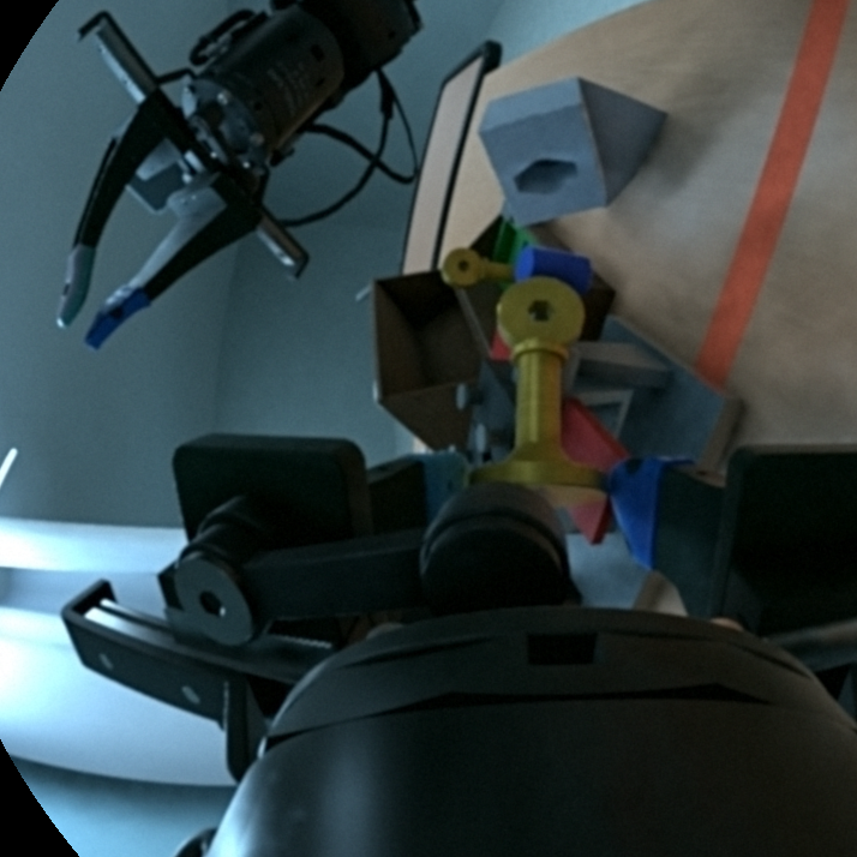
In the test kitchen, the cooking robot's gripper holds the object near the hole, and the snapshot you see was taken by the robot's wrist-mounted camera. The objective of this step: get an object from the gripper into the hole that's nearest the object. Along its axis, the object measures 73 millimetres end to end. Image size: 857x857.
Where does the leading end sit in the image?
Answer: (541, 282)
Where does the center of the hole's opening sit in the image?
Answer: (546, 177)
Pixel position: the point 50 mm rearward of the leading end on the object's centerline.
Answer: (538, 421)
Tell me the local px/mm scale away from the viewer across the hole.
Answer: 1.8
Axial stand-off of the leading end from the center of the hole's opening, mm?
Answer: 76 mm
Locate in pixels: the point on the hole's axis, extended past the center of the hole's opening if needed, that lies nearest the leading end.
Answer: (543, 282)
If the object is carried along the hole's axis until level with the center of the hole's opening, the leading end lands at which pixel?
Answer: (545, 176)
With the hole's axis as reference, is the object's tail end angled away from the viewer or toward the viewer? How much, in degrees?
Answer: Away, 13 degrees
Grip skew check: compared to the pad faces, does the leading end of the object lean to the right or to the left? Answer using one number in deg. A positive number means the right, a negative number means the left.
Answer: 0
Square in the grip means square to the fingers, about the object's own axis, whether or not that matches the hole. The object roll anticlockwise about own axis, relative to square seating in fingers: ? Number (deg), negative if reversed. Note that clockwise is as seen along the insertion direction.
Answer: -3
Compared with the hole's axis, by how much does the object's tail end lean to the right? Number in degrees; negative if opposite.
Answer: -1
